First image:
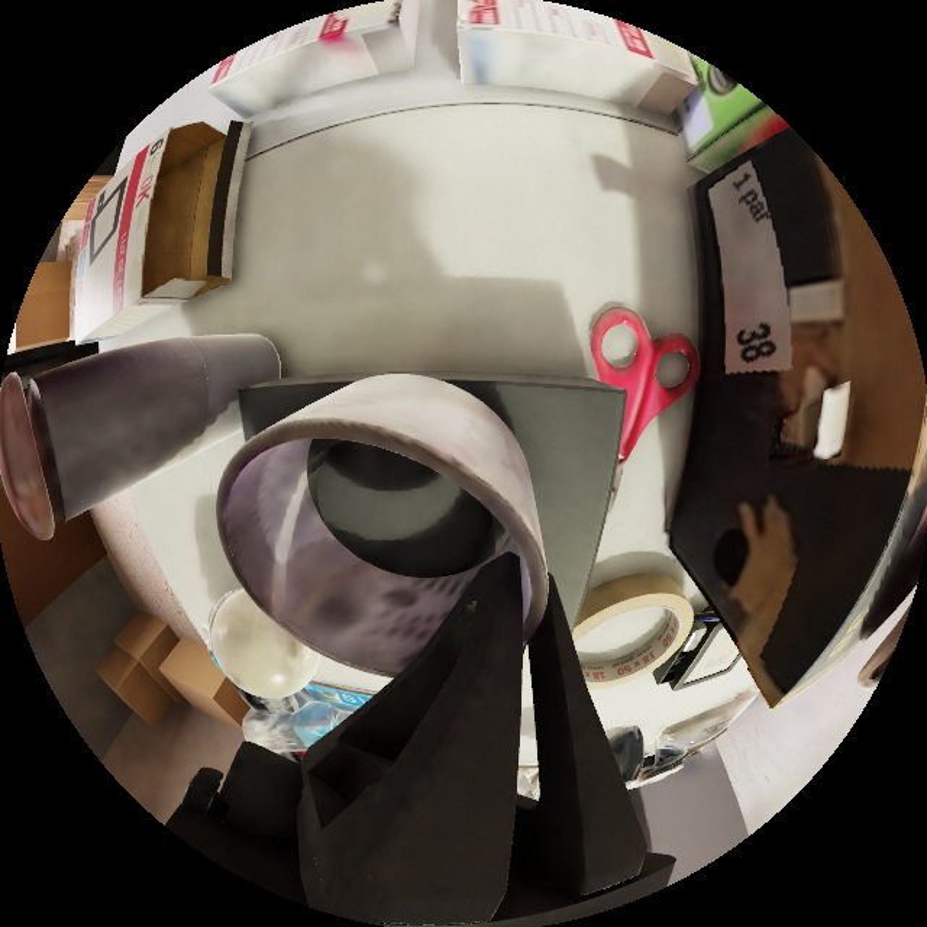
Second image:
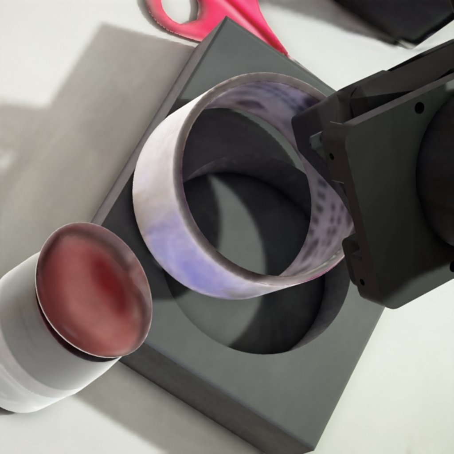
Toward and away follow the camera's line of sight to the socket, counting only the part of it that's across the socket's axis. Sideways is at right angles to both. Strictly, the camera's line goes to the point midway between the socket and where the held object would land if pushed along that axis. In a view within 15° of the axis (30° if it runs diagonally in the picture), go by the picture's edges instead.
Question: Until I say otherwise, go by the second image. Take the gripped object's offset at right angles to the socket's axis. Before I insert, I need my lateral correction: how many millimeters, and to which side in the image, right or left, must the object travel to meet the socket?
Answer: 14.3 mm, right
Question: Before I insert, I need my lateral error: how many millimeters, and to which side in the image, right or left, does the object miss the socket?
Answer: 14.3 mm, left
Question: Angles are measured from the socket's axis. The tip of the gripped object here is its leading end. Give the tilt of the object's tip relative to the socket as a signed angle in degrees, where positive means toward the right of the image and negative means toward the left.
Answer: -3°
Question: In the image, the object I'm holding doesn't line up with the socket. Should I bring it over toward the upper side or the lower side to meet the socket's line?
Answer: lower
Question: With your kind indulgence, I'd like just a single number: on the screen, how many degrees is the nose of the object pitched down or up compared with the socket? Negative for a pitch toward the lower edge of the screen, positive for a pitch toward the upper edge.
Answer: +4°
